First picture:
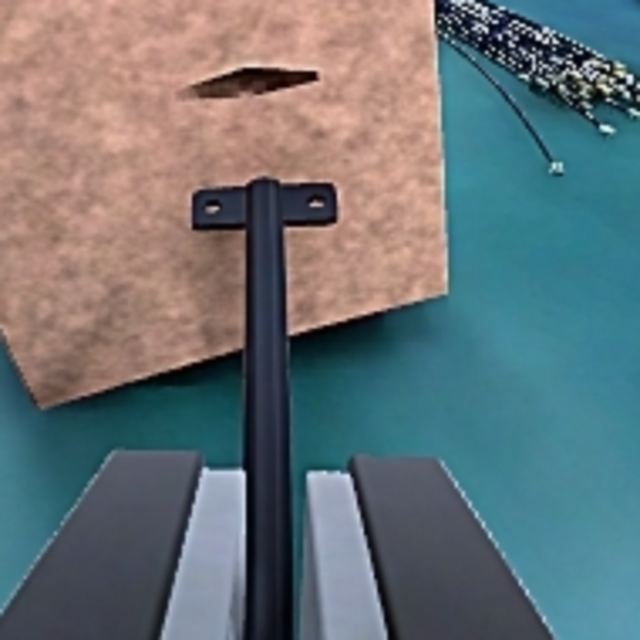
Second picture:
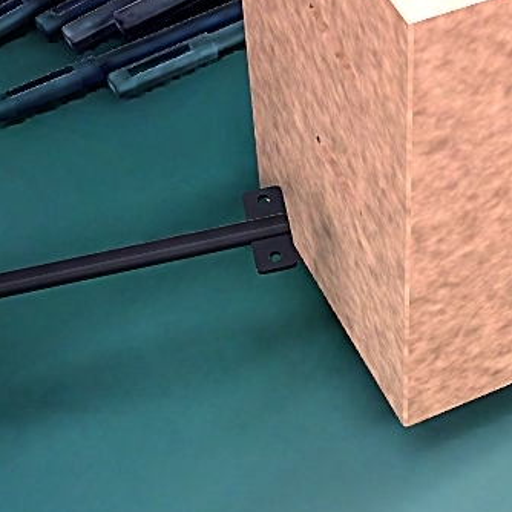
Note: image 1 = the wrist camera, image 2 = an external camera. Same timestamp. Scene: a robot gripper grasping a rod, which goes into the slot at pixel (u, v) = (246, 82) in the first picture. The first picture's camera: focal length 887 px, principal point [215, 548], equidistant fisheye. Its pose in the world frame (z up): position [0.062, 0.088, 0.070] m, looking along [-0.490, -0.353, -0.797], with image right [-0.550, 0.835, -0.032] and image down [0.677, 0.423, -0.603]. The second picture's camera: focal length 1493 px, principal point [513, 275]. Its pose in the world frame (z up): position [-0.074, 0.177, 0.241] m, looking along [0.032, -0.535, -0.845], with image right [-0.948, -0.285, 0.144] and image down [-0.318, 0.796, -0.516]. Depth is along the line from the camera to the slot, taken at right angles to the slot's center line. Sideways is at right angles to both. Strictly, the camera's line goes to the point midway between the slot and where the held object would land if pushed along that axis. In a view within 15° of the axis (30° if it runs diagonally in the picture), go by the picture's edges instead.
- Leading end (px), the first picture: [263, 186]
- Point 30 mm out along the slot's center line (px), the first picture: [314, 193]
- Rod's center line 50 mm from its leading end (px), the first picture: [267, 526]
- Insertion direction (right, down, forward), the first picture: [-0.20, -0.78, 0.60]
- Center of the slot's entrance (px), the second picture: [339, 174]
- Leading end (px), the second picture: [289, 223]
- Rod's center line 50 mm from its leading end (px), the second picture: [9, 283]
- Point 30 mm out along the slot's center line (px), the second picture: [177, 229]
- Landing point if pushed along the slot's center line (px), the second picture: [336, 207]
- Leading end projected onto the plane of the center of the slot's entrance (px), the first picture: [246, 154]

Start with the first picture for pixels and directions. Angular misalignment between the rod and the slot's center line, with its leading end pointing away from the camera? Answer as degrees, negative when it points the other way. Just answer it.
-1

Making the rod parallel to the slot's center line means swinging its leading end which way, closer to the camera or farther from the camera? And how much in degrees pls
Farther, 1°

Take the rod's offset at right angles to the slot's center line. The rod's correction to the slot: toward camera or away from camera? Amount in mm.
Toward camera, 9.7 mm.

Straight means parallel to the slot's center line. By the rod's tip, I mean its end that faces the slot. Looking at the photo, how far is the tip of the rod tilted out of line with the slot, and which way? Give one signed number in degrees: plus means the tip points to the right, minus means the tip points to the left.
15°

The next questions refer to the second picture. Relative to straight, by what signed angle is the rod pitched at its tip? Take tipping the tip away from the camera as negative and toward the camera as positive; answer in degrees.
+14°

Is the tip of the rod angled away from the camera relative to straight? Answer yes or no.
no
